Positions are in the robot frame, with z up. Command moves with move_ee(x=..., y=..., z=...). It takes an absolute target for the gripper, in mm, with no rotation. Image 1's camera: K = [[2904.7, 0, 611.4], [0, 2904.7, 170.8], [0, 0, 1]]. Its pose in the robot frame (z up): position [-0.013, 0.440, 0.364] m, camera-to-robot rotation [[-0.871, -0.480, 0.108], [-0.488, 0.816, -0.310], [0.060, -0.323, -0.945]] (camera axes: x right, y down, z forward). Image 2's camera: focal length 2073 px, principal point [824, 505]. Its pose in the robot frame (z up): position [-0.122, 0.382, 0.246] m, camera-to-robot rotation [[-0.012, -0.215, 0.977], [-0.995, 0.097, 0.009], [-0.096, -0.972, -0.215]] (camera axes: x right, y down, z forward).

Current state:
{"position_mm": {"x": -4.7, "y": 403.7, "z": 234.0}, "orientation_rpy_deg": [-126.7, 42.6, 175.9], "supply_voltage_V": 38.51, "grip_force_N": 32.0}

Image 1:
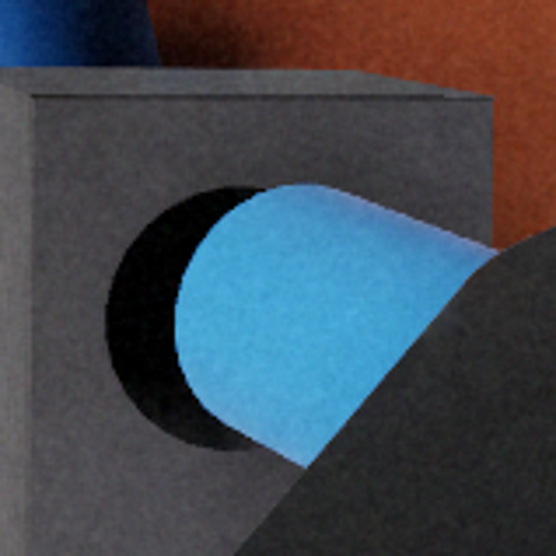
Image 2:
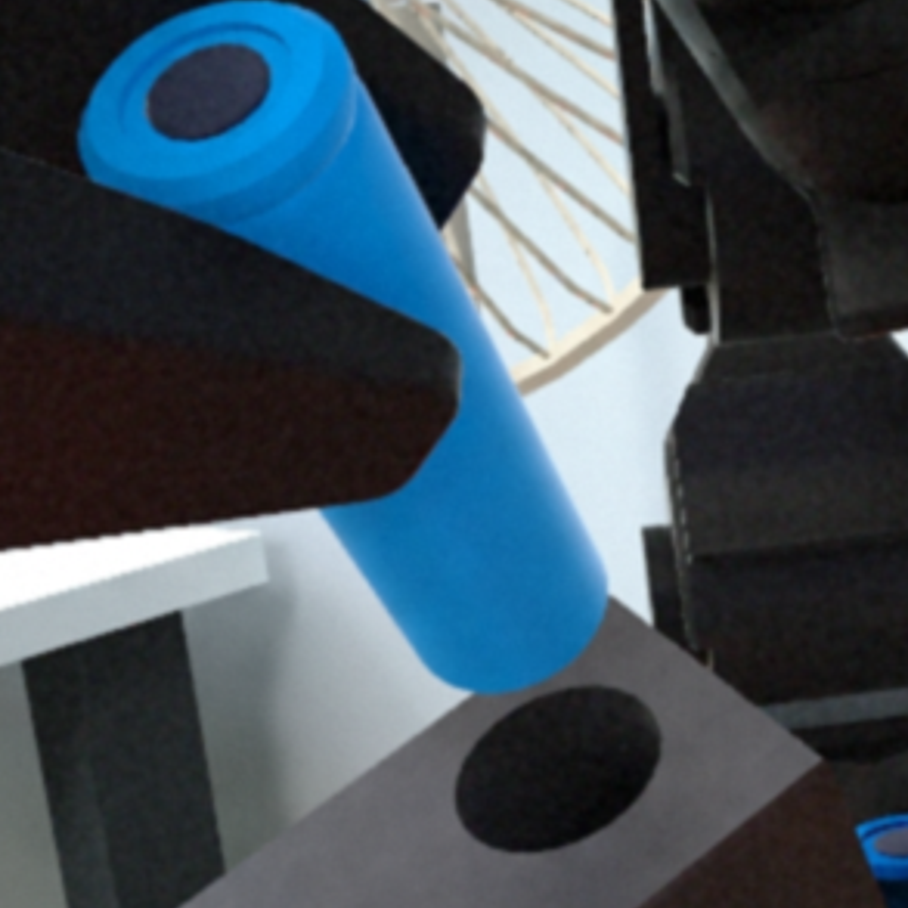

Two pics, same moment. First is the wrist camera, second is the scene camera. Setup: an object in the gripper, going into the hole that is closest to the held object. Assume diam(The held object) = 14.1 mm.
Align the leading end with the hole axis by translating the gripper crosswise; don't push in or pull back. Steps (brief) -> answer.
Now at {"x": -4.7, "y": 403.7, "z": 234.0}
Move by {"x": -1.7, "y": 1.6, "z": -1.2}
x: -4.7 - 1.7 = -6.4
y: 403.7 + 1.6 = 405.3
z: 234.0 - 1.2 = 232.8
So: move_ee(x=-6.4, y=405.3, z=232.8)
